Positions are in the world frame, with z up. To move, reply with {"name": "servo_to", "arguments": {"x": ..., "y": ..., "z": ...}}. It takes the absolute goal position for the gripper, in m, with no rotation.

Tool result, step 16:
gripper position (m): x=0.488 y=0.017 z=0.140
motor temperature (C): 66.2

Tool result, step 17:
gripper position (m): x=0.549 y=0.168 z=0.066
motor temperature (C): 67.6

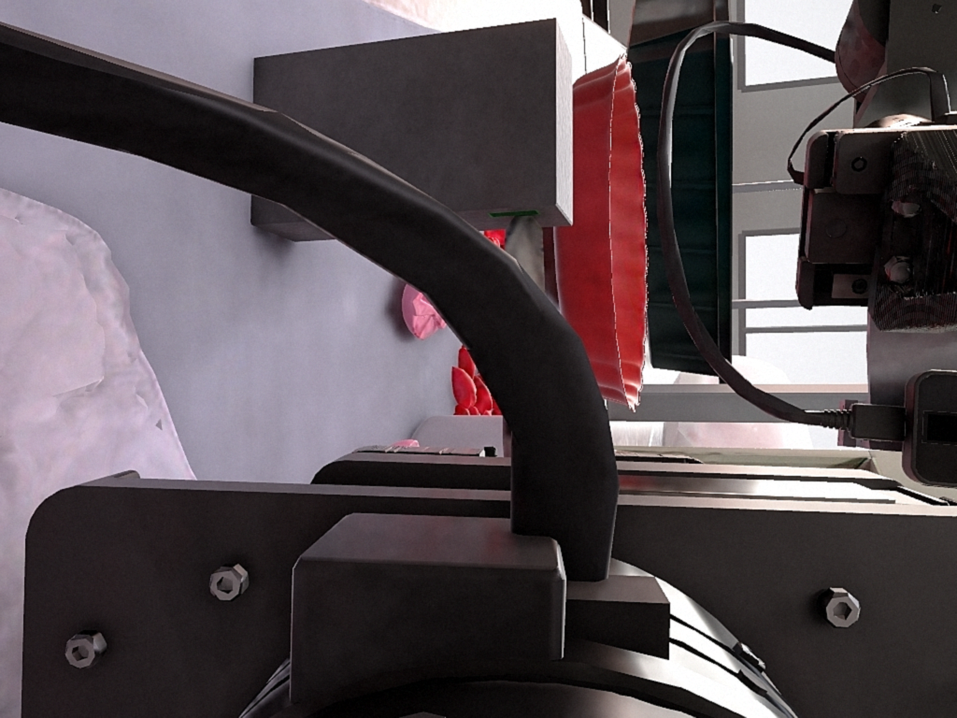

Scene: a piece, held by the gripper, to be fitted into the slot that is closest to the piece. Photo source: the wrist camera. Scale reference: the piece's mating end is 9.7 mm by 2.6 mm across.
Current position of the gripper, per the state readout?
x=0.549 y=0.168 z=0.066
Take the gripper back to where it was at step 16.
{"name": "servo_to", "arguments": {"x": 0.488, "y": 0.017, "z": 0.140}}
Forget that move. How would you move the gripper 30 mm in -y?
{"name": "servo_to", "arguments": {"x": 0.549, "y": 0.138, "z": 0.066}}
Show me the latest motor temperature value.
67.6 C
